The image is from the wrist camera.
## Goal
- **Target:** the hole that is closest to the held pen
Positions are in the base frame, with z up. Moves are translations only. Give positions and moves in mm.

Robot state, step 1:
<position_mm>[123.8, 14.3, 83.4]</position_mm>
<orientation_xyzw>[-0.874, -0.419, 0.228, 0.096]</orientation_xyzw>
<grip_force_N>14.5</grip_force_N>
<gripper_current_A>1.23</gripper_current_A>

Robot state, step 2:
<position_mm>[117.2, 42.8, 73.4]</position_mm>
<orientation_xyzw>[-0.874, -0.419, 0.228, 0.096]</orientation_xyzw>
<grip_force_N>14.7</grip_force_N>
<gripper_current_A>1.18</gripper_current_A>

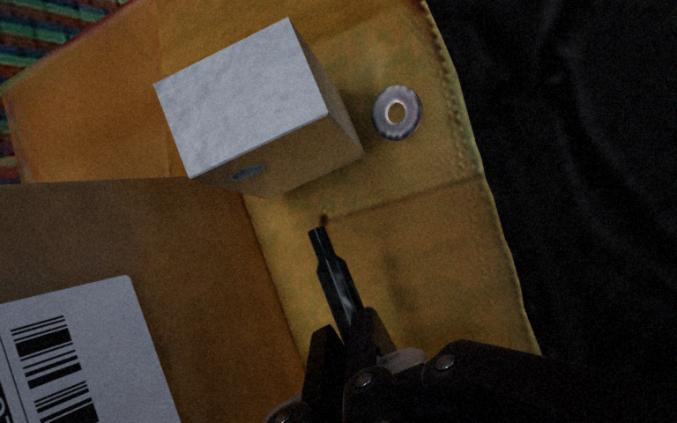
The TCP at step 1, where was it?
[123.8, 14.3, 83.4]
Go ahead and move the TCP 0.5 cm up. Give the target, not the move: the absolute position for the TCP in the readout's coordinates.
[117.2, 42.8, 78.4]
